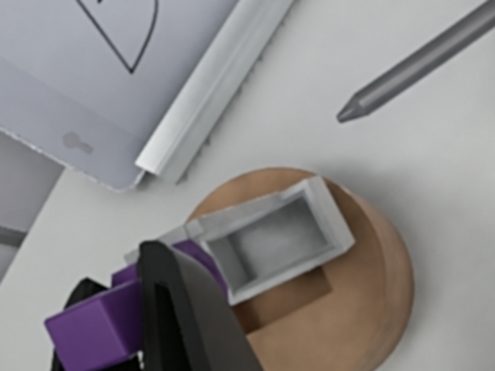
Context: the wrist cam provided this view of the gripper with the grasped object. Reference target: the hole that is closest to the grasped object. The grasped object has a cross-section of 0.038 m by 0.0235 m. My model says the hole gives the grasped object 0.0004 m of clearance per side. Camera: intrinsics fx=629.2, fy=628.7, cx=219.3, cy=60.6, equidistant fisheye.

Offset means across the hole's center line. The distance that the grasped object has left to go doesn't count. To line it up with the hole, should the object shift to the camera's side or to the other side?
the other side

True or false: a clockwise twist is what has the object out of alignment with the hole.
True

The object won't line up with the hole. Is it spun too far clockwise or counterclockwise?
It's spun 3° too far clockwise.

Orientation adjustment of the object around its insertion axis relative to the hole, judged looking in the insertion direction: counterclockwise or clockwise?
counterclockwise

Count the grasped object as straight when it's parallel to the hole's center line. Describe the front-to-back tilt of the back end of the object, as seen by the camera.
Leaning toward the camera

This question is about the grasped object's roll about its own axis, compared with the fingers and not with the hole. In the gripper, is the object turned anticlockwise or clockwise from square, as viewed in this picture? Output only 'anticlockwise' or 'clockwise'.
clockwise

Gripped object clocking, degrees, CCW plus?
-5°

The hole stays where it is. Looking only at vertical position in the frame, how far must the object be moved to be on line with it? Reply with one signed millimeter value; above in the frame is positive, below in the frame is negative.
-16 mm

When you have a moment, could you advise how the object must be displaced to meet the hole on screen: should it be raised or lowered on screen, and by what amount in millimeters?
Lowered, 16 mm

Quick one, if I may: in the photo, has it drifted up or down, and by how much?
Up, 16 mm

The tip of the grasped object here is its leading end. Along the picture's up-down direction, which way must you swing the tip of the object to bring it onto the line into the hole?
Downward
